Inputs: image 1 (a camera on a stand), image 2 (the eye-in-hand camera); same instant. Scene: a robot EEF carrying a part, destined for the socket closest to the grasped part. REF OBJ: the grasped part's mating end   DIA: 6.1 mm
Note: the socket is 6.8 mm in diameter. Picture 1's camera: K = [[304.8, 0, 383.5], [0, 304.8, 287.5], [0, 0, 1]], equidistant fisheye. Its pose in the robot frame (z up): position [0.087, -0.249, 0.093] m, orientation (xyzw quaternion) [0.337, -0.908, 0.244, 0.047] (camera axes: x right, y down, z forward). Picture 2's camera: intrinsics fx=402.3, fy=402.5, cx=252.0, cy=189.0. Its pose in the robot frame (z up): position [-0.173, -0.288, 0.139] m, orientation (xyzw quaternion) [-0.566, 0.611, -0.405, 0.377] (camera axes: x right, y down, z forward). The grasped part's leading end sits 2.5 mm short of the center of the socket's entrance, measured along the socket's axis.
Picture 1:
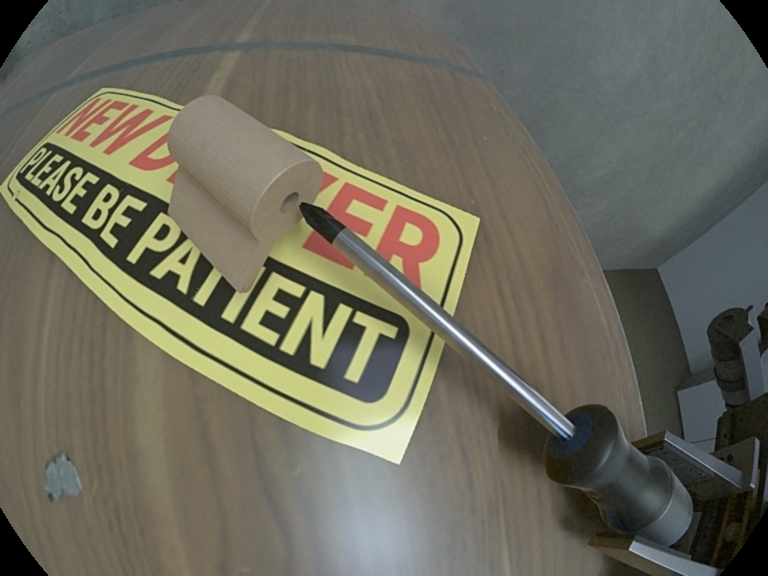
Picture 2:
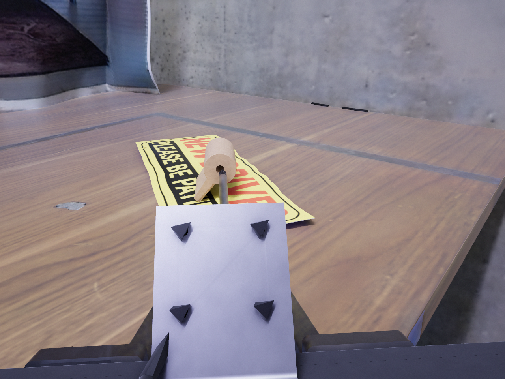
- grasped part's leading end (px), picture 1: [301, 204]
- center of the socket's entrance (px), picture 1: [289, 202]
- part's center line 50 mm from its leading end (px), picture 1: [449, 330]
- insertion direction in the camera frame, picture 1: [-0.77, -0.64, 0.08]
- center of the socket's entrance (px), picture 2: [220, 169]
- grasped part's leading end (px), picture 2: [222, 170]
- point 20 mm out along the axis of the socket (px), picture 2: [220, 178]
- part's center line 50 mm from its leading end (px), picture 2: [223, 199]
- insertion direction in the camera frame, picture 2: [-0.08, -0.39, 0.92]
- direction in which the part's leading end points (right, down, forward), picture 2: [-0.08, -0.43, 0.90]
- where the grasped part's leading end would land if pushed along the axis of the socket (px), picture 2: [222, 169]
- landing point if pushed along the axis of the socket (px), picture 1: [294, 198]

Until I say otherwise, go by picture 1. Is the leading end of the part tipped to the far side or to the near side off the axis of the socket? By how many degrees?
near side, 3 degrees

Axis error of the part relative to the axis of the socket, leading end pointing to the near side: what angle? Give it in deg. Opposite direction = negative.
3

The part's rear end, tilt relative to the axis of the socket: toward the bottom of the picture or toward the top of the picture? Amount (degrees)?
down, 1 degree

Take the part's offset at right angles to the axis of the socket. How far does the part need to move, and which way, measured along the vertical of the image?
2 mm toward the bottom

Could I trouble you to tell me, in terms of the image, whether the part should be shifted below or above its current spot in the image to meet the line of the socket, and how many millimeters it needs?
Below, 2 mm

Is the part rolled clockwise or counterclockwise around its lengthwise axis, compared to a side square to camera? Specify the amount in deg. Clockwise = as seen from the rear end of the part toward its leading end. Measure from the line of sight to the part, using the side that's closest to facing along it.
counterclockwise, 20 degrees
